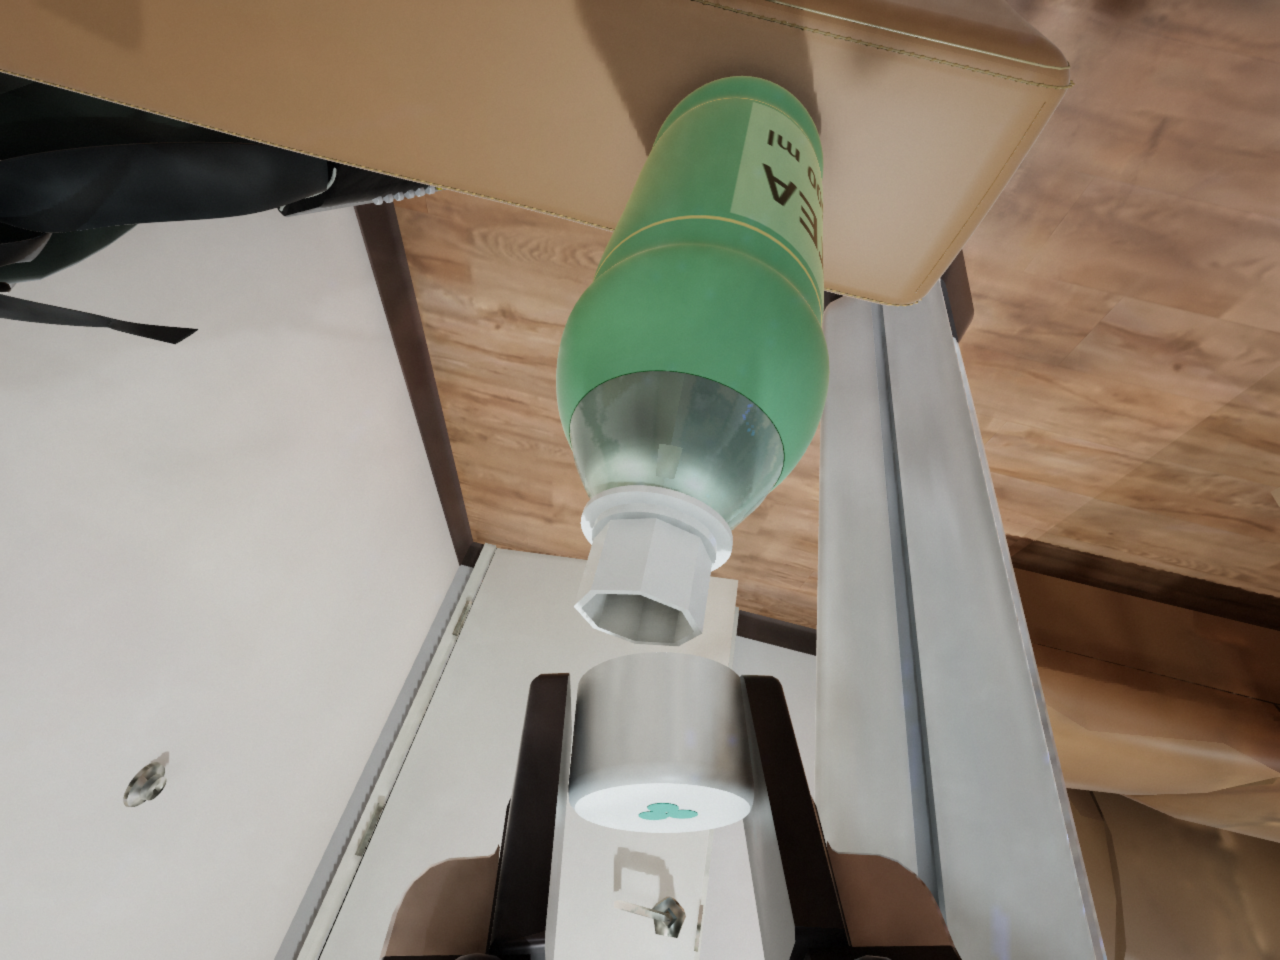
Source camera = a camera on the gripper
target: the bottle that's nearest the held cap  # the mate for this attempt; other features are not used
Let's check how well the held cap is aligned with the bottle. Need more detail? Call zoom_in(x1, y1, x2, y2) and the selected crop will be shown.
zoom_in(520, 520, 900, 900)
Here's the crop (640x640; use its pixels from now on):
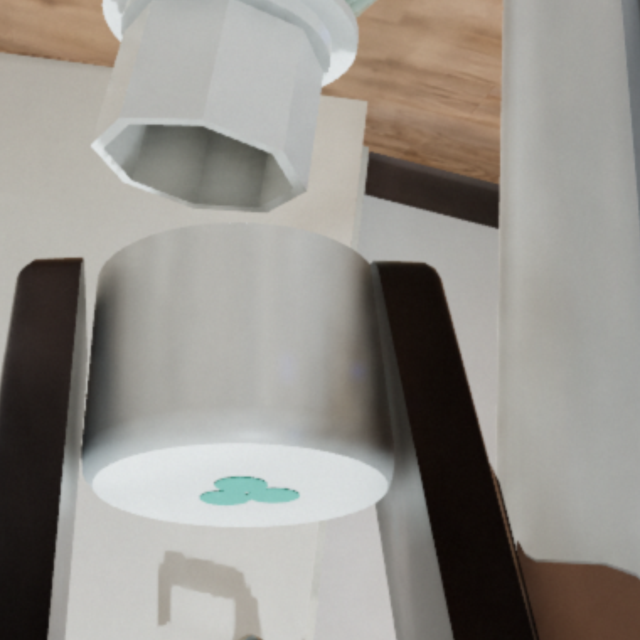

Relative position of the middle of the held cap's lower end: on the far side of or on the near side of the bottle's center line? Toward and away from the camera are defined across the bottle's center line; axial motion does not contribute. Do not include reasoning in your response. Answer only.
far side

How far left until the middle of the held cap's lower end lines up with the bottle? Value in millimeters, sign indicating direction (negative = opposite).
+6.8

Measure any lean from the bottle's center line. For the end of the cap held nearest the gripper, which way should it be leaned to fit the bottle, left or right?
left

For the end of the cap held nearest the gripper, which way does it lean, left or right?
right

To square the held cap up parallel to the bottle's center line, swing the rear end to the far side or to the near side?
far side

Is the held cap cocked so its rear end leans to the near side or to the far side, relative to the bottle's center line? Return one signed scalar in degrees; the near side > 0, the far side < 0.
+8
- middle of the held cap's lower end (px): [236, 289]
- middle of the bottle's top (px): [197, 169]
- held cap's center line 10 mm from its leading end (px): [237, 387]
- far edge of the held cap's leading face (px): [225, 344]
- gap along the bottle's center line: 10.8 mm
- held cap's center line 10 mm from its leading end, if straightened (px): [217, 389]
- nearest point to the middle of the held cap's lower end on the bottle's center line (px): [176, 264]
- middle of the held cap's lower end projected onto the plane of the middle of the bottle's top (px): [254, 195]
